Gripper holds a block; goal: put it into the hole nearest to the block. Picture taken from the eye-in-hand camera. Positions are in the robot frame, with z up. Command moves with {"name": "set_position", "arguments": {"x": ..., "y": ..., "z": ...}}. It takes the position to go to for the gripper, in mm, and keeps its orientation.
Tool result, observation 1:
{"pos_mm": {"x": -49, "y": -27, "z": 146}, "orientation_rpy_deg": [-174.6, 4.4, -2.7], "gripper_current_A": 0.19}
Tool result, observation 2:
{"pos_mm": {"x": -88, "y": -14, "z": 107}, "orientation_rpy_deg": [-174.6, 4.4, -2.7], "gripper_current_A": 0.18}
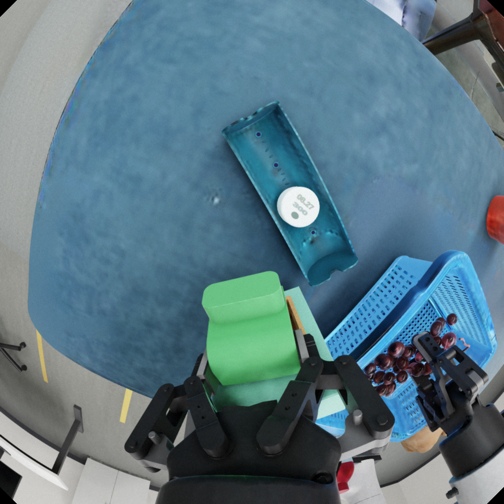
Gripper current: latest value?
0.18 A
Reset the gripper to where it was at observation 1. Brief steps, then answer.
Now at {"x": -88, "y": -14, "z": 107}
Move by {"x": 39, "y": -13, "z": 39}
x: -88 + 39 = -49
y: -14 - 13 = -27
z: 107 + 39 = 146
=> {"name": "set_position", "arguments": {"x": -49, "y": -27, "z": 146}}
